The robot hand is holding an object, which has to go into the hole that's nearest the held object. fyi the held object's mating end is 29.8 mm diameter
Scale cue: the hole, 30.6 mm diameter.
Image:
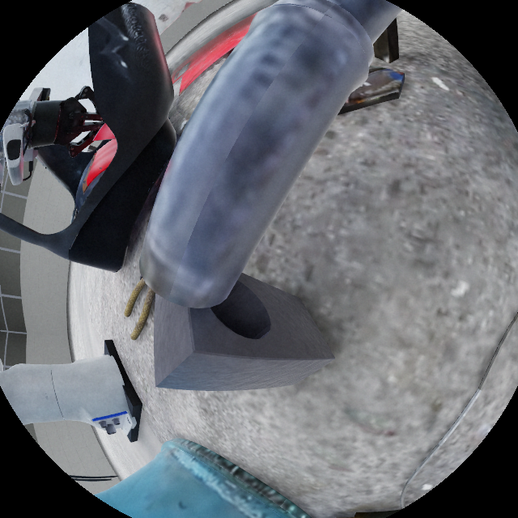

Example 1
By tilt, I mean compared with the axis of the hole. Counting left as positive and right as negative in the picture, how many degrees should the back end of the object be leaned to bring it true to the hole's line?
-10°
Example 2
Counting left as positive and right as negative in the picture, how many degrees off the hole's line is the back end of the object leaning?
10°
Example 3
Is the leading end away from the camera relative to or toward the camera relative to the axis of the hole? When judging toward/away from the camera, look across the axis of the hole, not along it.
Toward
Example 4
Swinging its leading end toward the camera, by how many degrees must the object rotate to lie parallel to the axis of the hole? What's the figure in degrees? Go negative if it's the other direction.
5
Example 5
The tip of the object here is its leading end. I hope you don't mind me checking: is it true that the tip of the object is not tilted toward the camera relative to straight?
Yes
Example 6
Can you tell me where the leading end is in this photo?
(186,271)
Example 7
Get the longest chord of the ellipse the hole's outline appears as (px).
83 px
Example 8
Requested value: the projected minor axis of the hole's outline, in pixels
43 px
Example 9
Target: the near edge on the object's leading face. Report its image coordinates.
(157,295)
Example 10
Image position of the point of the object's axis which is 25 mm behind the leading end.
(218,196)
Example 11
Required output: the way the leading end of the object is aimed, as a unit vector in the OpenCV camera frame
[-0.48, 0.78, 0.40]
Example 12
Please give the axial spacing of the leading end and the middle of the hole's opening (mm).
4 mm
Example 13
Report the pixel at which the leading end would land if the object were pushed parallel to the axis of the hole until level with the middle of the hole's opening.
(180,279)
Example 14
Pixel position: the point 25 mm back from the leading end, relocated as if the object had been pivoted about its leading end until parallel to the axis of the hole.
(235,206)
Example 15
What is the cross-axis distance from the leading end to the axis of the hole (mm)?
24 mm
